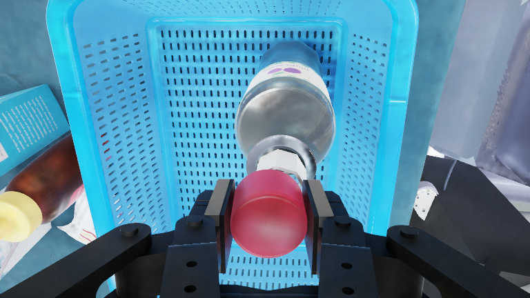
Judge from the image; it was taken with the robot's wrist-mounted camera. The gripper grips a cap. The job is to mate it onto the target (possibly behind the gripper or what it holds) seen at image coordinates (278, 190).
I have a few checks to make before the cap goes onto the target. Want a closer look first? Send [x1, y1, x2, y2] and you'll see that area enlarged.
[200, 150, 320, 270]
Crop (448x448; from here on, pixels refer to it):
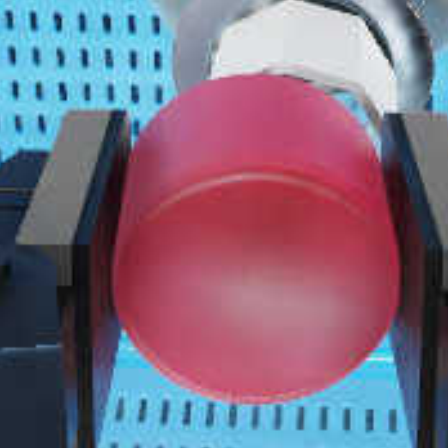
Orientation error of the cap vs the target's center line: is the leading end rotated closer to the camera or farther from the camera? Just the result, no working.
Farther
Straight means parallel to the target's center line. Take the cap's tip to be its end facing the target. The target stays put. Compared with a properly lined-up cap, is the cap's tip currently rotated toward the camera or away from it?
The tip is rotated 3.5° away from the camera.
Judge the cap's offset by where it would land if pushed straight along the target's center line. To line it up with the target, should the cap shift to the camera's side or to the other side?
the camera's side
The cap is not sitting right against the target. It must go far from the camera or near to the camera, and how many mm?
Near to the camera, by 2.7 mm.
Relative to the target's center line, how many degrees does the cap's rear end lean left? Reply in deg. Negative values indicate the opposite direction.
-4.8
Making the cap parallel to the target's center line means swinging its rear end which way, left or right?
Left
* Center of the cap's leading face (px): (253, 190)
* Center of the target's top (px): (293, 154)
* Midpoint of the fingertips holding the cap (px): (255, 213)
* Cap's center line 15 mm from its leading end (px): (255, 261)
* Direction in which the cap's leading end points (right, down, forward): [-0.01, -0.37, 0.93]
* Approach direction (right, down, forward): [0.08, -0.41, 0.91]
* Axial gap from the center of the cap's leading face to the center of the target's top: 4.4 mm
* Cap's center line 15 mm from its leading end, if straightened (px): (243, 267)
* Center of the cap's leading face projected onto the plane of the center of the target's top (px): (256, 169)
